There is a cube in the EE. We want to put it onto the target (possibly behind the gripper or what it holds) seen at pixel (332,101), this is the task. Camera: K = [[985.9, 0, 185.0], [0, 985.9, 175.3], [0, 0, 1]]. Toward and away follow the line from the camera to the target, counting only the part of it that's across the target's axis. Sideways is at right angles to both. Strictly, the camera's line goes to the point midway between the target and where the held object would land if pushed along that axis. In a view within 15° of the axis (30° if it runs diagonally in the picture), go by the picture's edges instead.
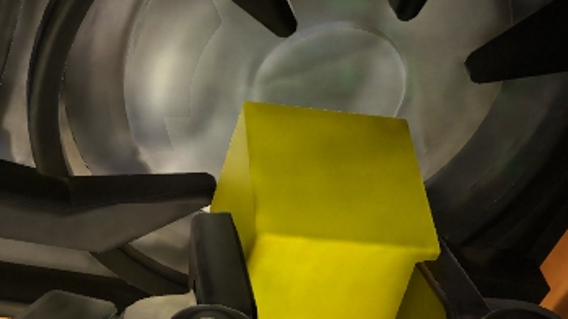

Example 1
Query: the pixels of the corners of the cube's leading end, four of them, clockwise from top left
(243, 98), (408, 117), (355, 222), (208, 208)
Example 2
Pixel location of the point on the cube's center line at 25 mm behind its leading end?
(320, 277)
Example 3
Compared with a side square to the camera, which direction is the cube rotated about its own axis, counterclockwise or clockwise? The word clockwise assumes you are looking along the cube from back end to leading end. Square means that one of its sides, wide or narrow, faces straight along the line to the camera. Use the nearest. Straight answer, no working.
Clockwise
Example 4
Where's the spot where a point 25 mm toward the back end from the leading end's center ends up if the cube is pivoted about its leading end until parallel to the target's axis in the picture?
(341, 259)
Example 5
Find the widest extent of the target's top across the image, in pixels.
153 px
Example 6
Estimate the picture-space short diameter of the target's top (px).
118 px
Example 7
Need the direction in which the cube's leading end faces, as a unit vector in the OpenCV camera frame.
[-0.03, -0.75, 0.66]
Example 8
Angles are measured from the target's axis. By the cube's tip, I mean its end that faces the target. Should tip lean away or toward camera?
away
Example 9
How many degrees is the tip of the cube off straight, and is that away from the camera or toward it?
6°, toward the camera
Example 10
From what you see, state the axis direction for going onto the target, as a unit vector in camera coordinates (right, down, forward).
[-0.15, -0.62, 0.77]
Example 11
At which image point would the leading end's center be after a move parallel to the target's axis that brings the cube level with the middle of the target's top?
(283, 114)
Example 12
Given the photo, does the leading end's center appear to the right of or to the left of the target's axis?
Left
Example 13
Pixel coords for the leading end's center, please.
(303, 165)
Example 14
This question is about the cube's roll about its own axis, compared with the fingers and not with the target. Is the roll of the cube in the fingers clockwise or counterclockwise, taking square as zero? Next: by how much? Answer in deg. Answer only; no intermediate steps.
Clockwise, 7°
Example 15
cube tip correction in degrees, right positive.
-10
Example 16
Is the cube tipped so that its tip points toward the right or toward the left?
Its tip points toward the right.
